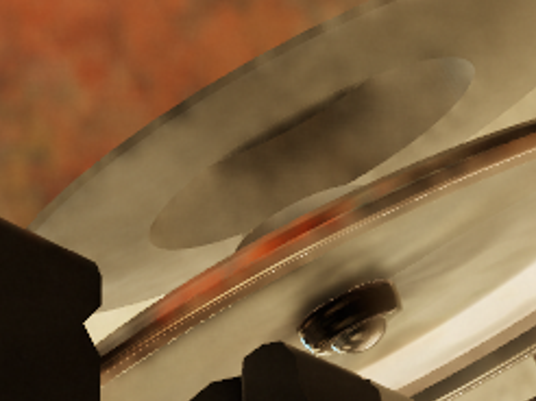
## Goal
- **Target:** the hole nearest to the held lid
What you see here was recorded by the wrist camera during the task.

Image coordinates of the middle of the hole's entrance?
[312, 160]

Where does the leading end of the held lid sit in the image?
[303, 227]

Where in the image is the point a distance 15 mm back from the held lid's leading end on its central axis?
[367, 349]

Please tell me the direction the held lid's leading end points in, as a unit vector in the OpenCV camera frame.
[-0.40, -0.80, 0.44]

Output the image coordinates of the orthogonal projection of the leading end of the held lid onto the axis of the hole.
[341, 211]

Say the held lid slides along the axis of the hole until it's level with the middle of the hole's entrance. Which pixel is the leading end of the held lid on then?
[274, 174]

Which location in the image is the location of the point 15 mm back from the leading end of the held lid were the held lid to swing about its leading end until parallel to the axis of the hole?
[369, 350]

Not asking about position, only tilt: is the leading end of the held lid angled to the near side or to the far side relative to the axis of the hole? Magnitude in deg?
Far side, 7°

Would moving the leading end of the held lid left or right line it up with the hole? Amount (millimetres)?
Right, 4.5 mm

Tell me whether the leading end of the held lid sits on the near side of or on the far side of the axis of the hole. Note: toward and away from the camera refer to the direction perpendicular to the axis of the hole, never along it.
Near side

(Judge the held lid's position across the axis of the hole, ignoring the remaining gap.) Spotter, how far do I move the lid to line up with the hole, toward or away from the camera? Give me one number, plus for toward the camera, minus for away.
-2.5 mm

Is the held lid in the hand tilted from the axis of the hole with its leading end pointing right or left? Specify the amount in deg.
0°
